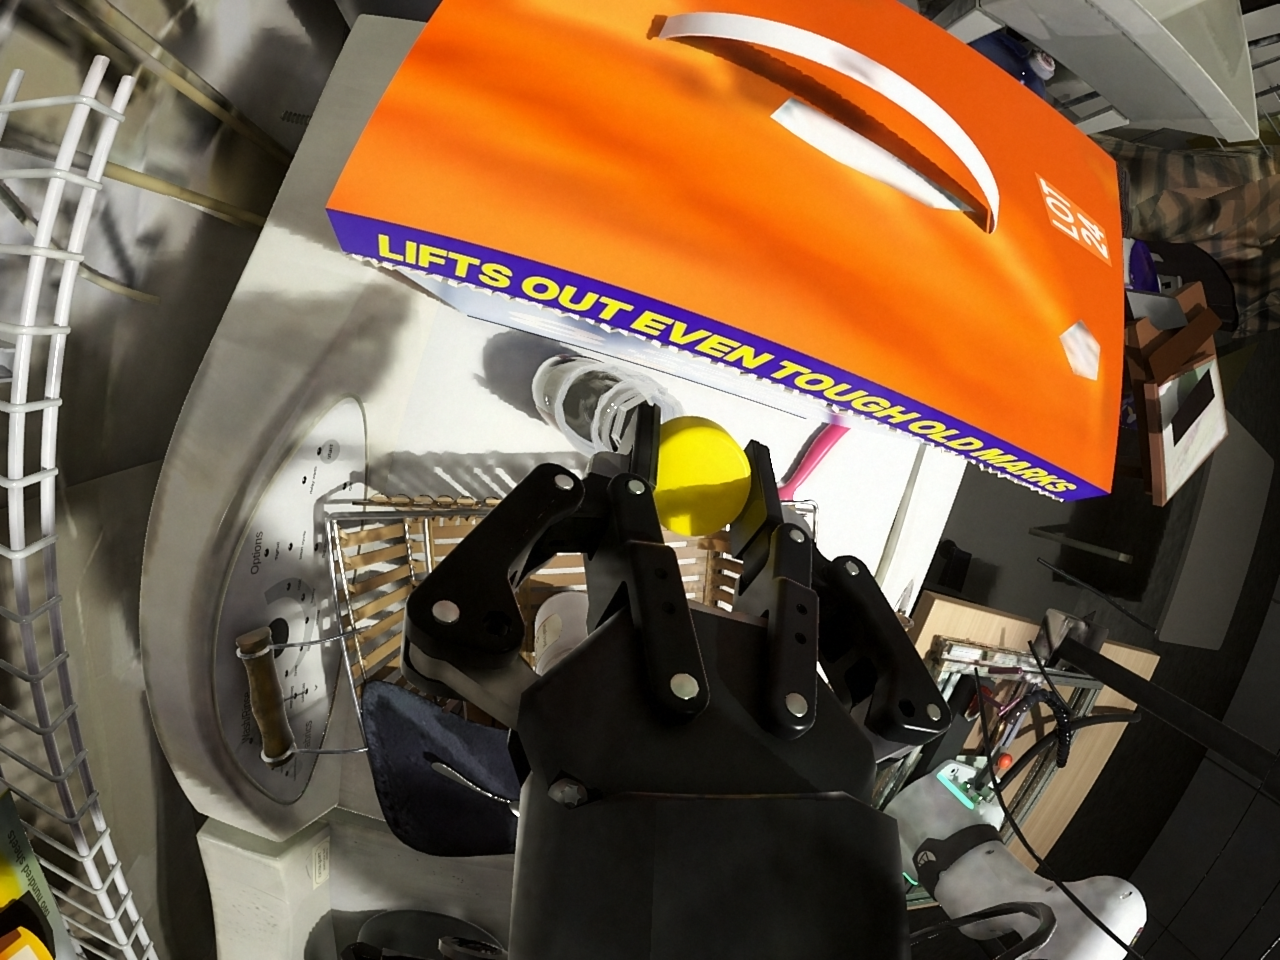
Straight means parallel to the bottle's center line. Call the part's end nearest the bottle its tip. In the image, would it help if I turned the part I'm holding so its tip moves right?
No
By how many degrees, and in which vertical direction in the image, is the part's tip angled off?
7° up
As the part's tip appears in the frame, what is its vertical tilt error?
Tip tilted up
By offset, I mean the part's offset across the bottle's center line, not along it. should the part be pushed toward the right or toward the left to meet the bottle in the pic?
toward the left
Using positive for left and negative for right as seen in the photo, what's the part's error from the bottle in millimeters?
-5.2 mm
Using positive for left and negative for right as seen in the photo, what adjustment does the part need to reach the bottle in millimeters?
+5.2 mm
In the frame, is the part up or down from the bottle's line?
It's down from the line in the frame.
